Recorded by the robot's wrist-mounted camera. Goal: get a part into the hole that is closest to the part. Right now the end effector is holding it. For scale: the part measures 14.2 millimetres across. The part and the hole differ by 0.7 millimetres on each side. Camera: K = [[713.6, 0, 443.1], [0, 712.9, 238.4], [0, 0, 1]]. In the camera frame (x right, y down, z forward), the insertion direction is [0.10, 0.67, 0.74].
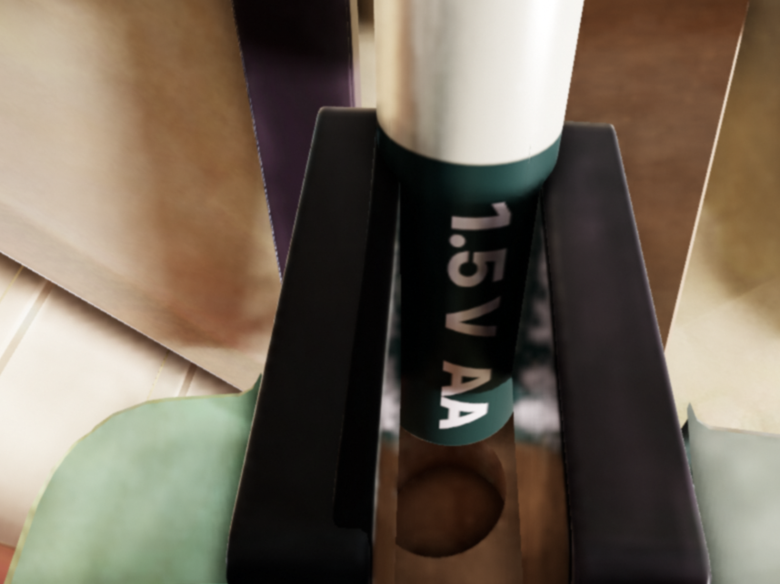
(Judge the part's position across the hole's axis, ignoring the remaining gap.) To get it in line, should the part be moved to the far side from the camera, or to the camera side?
To the camera side, 4.2 mm.
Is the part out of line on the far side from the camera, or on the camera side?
On the far side from the camera, 4.2 mm.
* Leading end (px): (449, 394)
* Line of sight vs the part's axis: 38 deg
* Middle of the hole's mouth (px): (438, 487)
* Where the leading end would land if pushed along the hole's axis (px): (458, 447)
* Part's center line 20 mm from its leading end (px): (459, 252)
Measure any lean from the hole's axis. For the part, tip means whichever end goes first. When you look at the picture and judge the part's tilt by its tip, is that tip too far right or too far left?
The tip is too far left.
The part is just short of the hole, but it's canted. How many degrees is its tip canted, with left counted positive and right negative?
+9°
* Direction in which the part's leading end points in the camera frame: [-0.04, 0.77, 0.63]
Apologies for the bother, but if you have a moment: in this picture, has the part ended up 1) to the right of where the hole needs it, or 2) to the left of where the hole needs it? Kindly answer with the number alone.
1
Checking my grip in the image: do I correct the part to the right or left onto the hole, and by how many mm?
Left, 3.3 mm
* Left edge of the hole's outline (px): (372, 502)
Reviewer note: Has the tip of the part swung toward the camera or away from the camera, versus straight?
The tip has swung 7° toward the camera.
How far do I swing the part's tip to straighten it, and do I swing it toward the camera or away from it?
7°, away from the camera
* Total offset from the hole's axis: 5.3 mm
